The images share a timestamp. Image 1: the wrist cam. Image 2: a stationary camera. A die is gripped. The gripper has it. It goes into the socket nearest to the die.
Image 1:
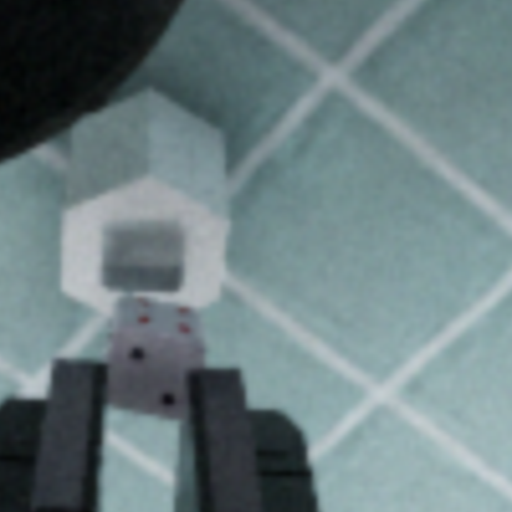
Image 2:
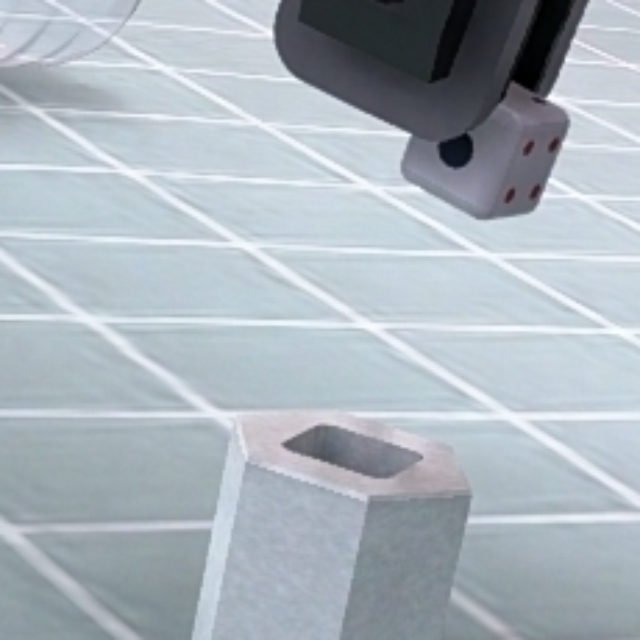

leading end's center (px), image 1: (152, 336)
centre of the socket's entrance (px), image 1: (143, 256)
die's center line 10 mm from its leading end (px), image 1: (152, 372)
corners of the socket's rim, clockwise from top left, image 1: (102, 217), (189, 222), (182, 294), (98, 289)
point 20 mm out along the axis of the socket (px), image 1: (141, 337)
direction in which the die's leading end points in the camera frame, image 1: [0.07, -0.51, 0.86]
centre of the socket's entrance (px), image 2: (352, 451)
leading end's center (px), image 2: (464, 197)
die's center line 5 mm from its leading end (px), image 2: (482, 151)
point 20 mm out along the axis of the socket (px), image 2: (391, 262)
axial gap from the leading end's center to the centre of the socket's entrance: 28.6 mm
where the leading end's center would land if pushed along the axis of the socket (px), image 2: (405, 471)
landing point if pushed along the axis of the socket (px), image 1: (153, 218)

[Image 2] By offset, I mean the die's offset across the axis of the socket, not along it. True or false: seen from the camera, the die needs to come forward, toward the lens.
False

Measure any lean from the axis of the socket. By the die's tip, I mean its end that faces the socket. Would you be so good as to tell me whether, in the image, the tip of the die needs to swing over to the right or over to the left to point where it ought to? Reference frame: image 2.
It needs to swing 9° over to the right.

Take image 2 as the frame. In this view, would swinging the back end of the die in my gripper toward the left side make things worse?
No

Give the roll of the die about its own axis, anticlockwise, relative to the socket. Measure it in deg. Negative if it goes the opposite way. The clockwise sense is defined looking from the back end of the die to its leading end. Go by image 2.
-10

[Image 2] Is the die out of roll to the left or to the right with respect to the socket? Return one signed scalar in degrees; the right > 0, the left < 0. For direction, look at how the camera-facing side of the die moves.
-10

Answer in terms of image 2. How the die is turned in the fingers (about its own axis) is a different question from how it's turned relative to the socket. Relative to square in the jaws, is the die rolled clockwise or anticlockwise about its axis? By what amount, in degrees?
clockwise, 11°
